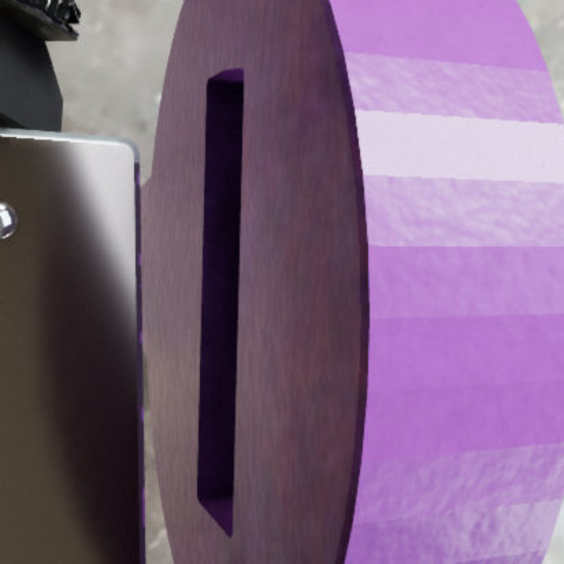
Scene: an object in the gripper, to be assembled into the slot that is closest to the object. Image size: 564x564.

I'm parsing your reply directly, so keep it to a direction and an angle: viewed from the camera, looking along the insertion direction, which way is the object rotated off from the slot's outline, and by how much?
counterclockwise 8°
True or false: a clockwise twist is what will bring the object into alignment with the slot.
True
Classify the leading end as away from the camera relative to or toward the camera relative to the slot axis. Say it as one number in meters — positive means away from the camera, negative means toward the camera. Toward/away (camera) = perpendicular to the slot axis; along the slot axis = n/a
0.0027
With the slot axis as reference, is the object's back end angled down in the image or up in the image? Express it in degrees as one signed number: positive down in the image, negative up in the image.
1
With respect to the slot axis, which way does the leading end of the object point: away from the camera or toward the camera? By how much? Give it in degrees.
Away, 12 deg
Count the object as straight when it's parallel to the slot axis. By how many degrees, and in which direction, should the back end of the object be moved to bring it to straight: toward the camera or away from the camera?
12°, away from the camera
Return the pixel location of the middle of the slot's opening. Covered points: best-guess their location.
(218,296)
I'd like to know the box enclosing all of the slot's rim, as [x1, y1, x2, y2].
[196, 64, 244, 541]
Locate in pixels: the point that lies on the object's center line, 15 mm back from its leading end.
(43,371)
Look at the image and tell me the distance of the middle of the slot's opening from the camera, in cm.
19.6 cm
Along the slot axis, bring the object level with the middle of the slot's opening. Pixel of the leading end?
(215,362)
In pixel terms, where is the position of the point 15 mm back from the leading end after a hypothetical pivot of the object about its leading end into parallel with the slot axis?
(38,370)
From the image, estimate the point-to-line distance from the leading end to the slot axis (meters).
0.0123 m
